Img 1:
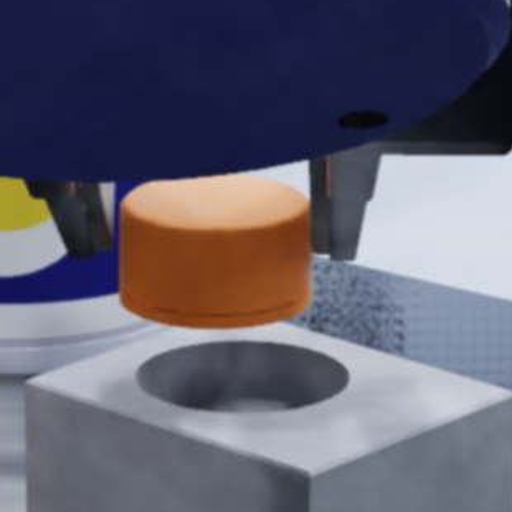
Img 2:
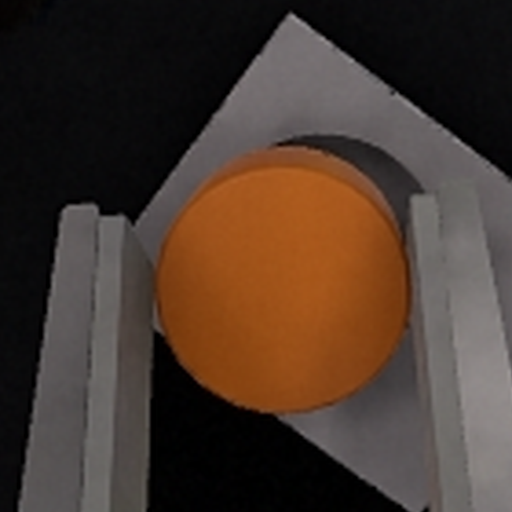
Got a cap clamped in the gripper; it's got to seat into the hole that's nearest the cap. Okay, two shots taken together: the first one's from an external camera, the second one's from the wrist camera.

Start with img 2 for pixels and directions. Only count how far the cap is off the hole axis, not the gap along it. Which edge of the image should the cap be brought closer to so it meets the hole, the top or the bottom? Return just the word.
bottom
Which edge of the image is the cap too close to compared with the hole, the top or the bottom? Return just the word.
top
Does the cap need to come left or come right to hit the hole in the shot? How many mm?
Right, 5 mm
